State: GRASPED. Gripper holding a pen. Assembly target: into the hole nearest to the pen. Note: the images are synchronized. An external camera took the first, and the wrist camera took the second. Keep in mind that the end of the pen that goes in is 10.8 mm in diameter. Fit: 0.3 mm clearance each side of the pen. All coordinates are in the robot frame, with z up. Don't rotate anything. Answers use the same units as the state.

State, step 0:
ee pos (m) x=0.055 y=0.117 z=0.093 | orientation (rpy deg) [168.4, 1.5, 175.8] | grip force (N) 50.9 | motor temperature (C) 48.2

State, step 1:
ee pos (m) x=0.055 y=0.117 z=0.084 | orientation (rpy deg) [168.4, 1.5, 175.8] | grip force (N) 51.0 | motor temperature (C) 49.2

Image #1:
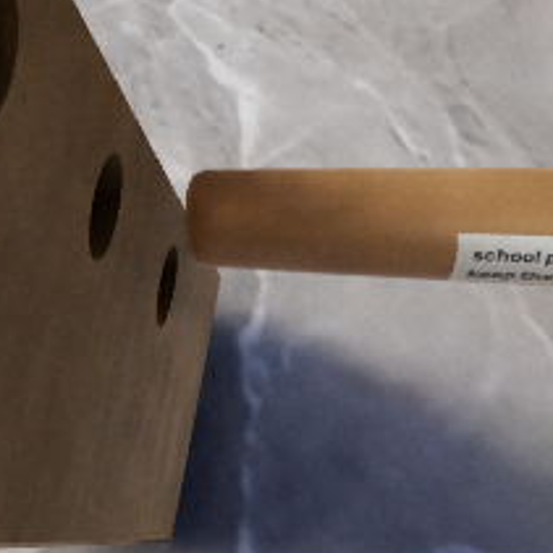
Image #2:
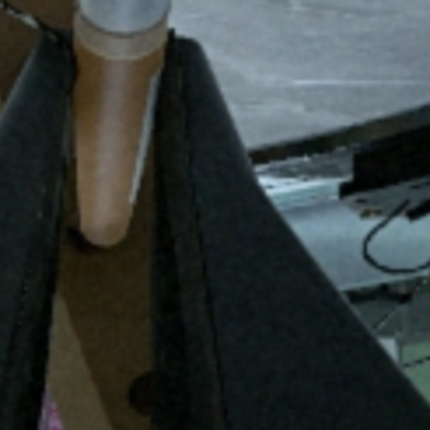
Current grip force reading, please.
51.0 N
